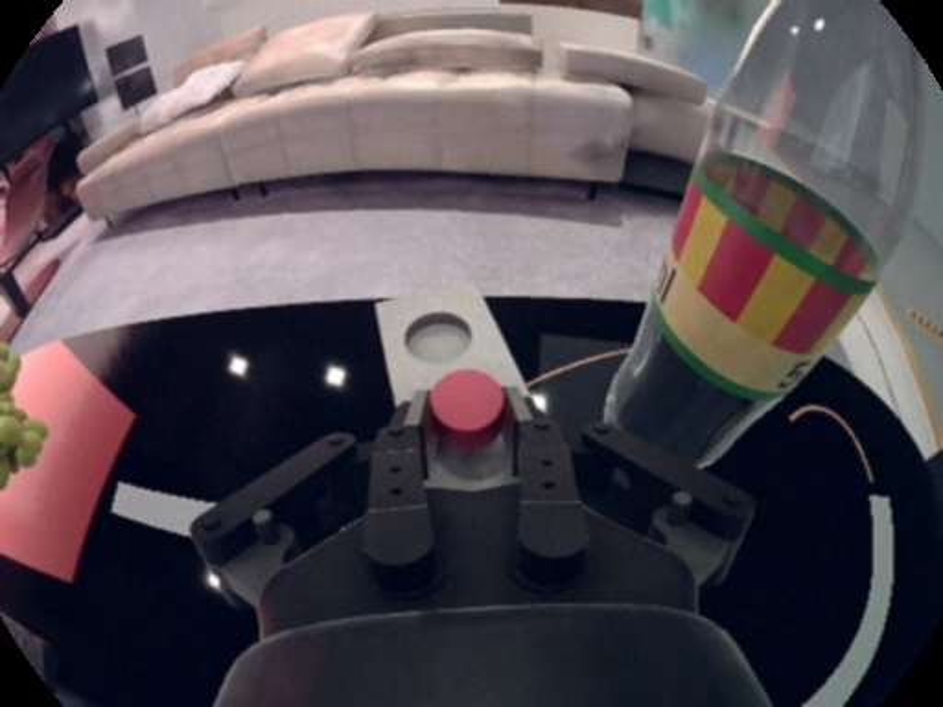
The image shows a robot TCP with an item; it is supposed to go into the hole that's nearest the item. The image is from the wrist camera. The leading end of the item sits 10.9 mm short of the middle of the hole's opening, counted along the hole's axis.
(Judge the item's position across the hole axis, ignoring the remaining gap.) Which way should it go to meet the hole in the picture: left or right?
Right

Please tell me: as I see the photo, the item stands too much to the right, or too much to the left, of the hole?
Too much to the left

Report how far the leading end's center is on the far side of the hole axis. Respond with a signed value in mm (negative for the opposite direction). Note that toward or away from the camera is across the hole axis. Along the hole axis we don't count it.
5.9

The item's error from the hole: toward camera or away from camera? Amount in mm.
Away from camera, 5.9 mm.

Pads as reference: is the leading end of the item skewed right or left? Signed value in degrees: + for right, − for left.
0
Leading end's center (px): [467, 418]
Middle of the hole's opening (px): [474, 441]
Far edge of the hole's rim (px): [472, 406]
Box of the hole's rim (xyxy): [433, 406, 515, 480]
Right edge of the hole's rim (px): [515, 439]
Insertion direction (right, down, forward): [0.02, 0.63, 0.78]
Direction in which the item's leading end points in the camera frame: [0.01, 0.61, 0.79]
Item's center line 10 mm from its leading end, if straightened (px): [467, 405]
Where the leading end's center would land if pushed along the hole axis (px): [468, 430]
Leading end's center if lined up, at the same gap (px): [474, 430]
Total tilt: 1 degree
